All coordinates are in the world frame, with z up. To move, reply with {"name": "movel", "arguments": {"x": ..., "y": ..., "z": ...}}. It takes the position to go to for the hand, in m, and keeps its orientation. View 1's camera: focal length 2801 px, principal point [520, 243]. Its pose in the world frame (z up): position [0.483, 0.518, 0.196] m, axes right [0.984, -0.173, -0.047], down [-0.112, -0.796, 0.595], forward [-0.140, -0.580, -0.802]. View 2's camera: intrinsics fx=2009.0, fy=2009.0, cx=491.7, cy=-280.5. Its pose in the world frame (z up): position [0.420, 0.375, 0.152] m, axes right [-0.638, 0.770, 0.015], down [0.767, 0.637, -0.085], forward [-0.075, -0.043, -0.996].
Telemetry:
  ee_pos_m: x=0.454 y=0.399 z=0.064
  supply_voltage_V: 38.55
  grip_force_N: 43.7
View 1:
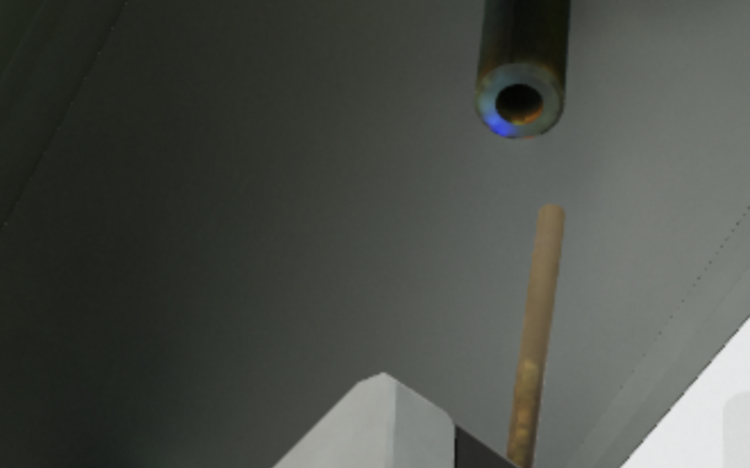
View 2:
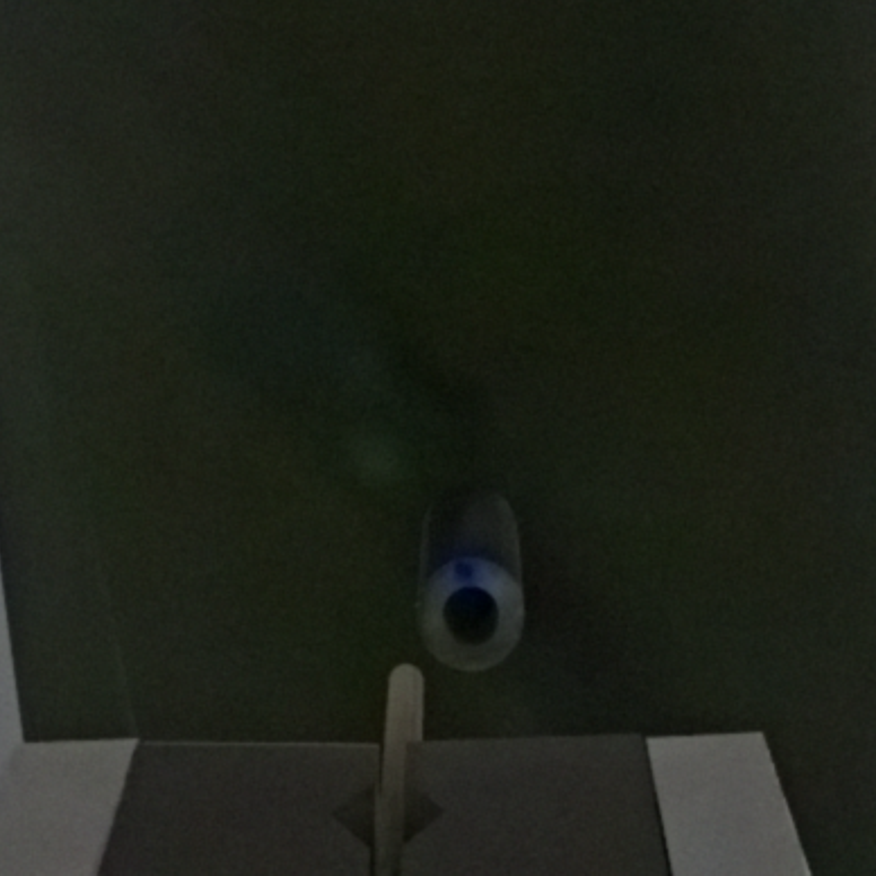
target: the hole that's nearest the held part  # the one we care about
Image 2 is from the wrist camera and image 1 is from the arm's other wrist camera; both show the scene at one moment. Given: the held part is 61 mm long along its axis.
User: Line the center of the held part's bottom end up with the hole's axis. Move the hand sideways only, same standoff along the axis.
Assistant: {"name": "movel", "arguments": {"x": 0.452, "y": 0.402, "z": 0.064}}
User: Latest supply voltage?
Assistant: 38.55 V
